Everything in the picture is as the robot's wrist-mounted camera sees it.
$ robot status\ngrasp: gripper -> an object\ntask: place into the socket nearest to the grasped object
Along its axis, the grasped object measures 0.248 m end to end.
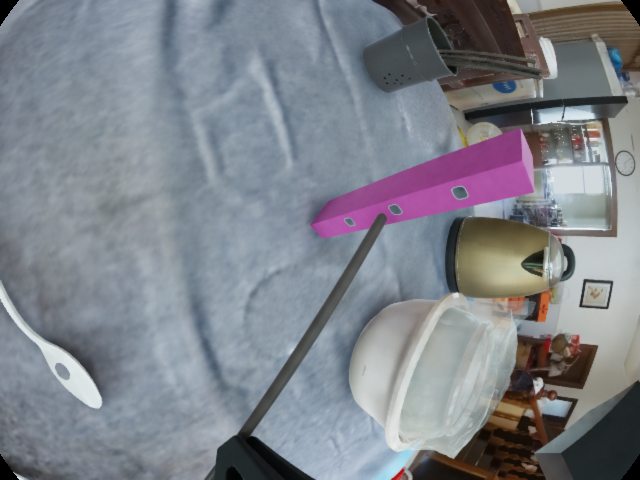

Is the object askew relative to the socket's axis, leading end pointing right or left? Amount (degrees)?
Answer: 1° left
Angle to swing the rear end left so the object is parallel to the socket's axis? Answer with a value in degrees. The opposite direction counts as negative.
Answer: 1
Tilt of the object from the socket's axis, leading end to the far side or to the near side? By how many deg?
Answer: 0°
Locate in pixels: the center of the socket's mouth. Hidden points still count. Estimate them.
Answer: x=395, y=209
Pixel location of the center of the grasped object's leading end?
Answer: x=382, y=216
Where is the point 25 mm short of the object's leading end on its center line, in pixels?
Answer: x=364, y=248
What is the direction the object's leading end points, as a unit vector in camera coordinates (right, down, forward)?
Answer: [0.52, -0.74, 0.43]
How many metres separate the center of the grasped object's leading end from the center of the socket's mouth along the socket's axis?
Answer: 0.0109 m
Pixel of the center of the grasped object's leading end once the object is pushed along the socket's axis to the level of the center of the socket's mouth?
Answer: x=390, y=204
